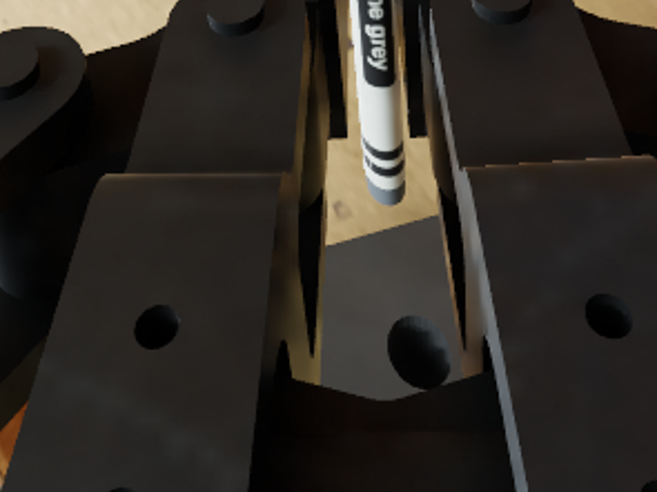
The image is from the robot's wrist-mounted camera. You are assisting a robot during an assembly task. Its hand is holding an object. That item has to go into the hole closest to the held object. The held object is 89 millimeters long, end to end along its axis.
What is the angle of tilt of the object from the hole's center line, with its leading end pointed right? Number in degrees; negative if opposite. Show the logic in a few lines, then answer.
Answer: Leading end at [386, 187]
30 mm back along its center line: [376, 50]
If it were straight, that would be at [374, 34]
The difference has a component of 0.5 px right
At about 6.89 px/mm, that's 0.5 / 6.89 = 0.1 mm
Its tail end leans asin(0.1 / 30) = 0° that way
=> 0
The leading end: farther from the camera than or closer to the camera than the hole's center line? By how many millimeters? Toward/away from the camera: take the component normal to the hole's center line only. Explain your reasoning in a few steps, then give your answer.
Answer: Leading end at [386, 187], hole at [419, 351]
Gap along the axis ≈ 24.7 mm
Pushed straight in, it lands at [394, 297]
Its miss has a component of 54.1 px farther from the camera
Scale that way ≈ 5.83 px/mm
Offset = 54.1 / 5.83 = 9.3 mm
=> 9.3 mm farther
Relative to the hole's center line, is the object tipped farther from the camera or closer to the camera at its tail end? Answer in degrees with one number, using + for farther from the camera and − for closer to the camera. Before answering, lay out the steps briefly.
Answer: Leading end at [386, 187]
30 mm back along its center line: [376, 50]
If it were straight, that would be at [374, 34]
The difference has a component of 15.3 px closer to the camera
At about 4.67 px/mm, that's 15.3 / 4.67 = 3.3 mm
Its tail end leans asin(3.3 / 30) = 6° that way, so its leading end points farther from the camera
=> -6
